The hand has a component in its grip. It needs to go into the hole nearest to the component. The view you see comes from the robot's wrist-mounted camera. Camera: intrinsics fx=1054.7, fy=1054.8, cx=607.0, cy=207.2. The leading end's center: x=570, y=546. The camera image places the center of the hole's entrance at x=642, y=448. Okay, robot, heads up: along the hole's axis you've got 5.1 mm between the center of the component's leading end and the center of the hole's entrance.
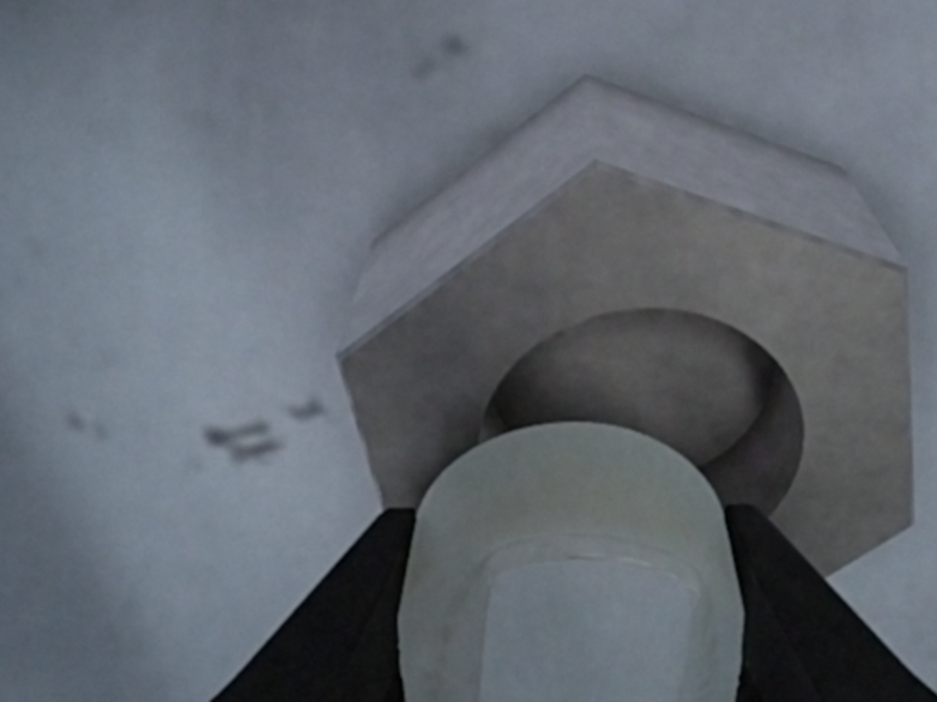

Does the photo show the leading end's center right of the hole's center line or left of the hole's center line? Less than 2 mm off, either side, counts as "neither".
Left
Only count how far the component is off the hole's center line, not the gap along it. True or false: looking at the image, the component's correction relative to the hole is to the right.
True
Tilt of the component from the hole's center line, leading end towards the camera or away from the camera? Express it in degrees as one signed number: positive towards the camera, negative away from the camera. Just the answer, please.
2
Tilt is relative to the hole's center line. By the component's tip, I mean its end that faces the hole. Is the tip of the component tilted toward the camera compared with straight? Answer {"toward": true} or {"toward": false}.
{"toward": true}
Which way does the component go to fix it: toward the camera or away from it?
Toward the camera, 7 mm.
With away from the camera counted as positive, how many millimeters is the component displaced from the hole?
7 mm
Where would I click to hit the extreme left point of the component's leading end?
x=413, y=558
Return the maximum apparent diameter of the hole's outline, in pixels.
326
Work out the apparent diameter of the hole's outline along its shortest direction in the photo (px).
263
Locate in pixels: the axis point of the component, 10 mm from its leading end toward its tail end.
x=571, y=626
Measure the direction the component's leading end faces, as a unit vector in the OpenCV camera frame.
[-0.04, -0.45, 0.89]
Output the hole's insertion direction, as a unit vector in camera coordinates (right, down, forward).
[-0.05, -0.42, 0.90]
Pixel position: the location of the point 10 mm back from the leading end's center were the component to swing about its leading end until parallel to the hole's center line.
x=572, y=623
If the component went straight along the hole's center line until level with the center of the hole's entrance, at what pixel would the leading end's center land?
x=569, y=511
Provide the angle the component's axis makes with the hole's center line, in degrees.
2
